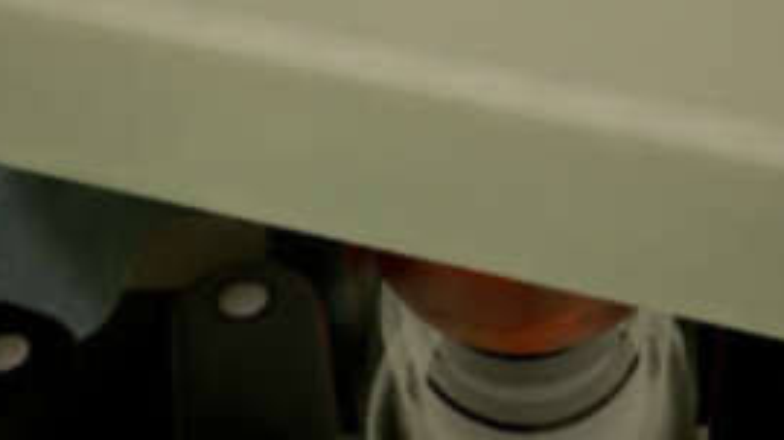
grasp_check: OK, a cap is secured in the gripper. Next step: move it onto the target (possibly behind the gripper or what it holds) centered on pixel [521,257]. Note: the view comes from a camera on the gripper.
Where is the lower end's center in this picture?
(522, 196)

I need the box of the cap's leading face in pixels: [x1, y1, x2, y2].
[363, 50, 684, 354]

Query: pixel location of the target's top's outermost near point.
(533, 387)

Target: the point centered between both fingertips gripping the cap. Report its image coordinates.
(520, 85)

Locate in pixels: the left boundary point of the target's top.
(390, 269)

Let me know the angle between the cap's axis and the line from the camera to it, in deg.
20

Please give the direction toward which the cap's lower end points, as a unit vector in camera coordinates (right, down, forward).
[0.06, 0.48, 0.88]

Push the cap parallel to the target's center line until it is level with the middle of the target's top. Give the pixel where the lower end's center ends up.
(524, 217)

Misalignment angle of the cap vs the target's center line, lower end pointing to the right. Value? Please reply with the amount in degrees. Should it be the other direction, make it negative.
-1

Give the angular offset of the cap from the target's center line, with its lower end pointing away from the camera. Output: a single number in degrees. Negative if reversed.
-1

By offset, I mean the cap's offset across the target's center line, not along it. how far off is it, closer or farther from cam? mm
farther, 4.1 mm

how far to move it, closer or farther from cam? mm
closer, 4.1 mm

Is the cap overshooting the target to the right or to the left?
right

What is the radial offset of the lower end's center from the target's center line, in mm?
4.1
